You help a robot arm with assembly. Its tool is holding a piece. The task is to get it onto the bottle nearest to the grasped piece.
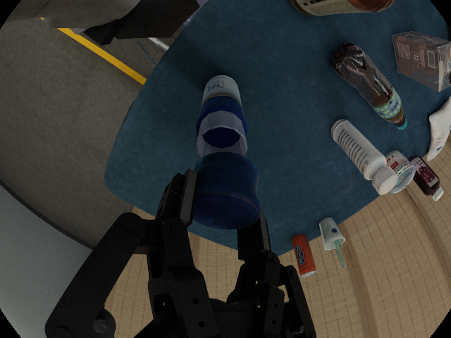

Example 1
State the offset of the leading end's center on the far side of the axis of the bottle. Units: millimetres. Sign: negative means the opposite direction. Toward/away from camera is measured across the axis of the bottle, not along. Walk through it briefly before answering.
Leading end at (226, 175), bottle at (221, 148)
Gap along the axis ≈ 17.9 mm
Pushed straight on, it lands at (225, 160)
Its miss has a component of 12.0 px further from the camera
Scale that way ≈ 1.05 px/mm
Offset = 12.0 / 1.05 = 11.4 mm
So: 11.4
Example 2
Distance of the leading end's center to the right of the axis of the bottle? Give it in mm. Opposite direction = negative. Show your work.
Leading end at (226, 175), bottle at (221, 148)
Gap along the axis ≈ 17.9 mm
Pushed straight on, it lands at (225, 160)
Its miss has a component of 3.7 px to the right
Scale that way ≈ 1.29 px/mm
Offset = 3.7 / 1.29 = 2.9 mm
So: 2.9
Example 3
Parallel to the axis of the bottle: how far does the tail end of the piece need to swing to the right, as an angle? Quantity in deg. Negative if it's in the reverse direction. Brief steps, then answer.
Leading end at (226, 175)
30 mm back along its center line: (222, 211)
If it were straight, that would be at (227, 208)
The difference has a component of 5.1 px to the left
At about 1.63 px/mm, that's 5.1 / 1.63 = 3.1 mm
Its tail end leans asin(3.1 / 30) = 6° that way, so its leading end points to the right
So: 6
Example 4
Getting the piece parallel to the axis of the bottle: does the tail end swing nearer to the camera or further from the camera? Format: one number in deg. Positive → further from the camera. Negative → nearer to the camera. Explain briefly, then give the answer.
If it were straight, the piece would be seen about 42° from end-on
It's seen about 50° from end-on
Its tail end leans 50 - 42 = 8° further from the camera, so its leading end points nearer to the camera
So: -8
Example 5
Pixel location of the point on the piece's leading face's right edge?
(258, 177)
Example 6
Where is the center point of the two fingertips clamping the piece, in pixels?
(220, 201)
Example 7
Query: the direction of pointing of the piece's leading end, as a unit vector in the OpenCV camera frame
[0.08, -0.73, 0.67]
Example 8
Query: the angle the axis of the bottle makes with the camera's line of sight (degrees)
33
